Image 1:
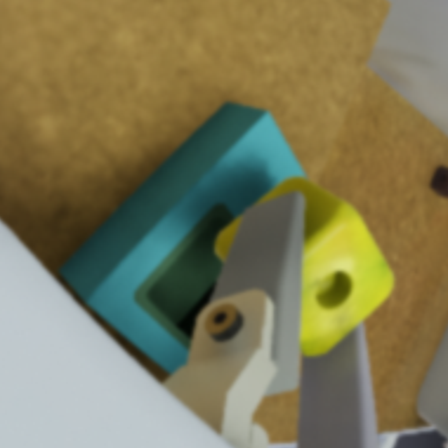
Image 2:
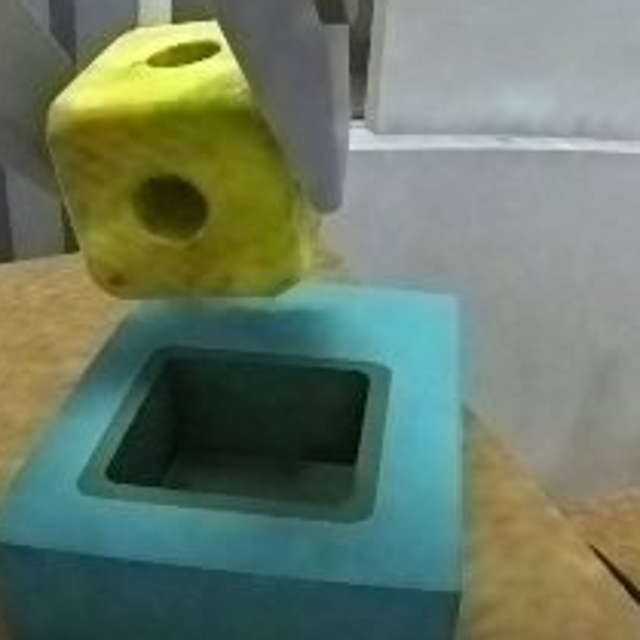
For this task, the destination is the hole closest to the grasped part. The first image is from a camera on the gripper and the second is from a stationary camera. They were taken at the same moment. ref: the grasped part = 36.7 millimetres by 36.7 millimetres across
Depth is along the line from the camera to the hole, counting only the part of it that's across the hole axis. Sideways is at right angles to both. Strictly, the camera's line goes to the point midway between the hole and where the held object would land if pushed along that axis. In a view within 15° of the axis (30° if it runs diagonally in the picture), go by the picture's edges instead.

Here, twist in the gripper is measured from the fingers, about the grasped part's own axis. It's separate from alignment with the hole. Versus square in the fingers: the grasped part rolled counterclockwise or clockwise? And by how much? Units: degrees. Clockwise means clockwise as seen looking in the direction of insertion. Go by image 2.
Counterclockwise, 2°
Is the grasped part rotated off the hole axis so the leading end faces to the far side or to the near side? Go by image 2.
Far side
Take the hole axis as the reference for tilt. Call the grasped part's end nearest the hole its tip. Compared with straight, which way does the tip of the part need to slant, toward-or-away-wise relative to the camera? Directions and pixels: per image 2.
Toward the camera
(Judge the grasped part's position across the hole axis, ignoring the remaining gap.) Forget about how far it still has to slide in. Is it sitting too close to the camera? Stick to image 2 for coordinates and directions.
No
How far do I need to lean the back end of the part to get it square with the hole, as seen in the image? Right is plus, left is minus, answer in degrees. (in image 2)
9°
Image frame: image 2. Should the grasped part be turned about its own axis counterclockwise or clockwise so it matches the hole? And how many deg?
Counterclockwise, 1°
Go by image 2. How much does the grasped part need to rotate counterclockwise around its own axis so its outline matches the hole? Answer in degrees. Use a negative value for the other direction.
+1
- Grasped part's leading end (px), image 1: [277, 242]
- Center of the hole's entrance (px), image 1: [210, 285]
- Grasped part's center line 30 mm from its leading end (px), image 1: [323, 280]
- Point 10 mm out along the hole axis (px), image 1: [226, 296]
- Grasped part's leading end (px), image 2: [221, 243]
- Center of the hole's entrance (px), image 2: [246, 421]
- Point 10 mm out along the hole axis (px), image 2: [244, 369]
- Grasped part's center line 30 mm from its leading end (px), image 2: [190, 90]
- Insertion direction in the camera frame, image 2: [-0.10, 0.81, 0.58]
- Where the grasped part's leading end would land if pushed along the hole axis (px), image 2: [224, 349]
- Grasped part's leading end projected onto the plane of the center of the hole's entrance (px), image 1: [239, 223]
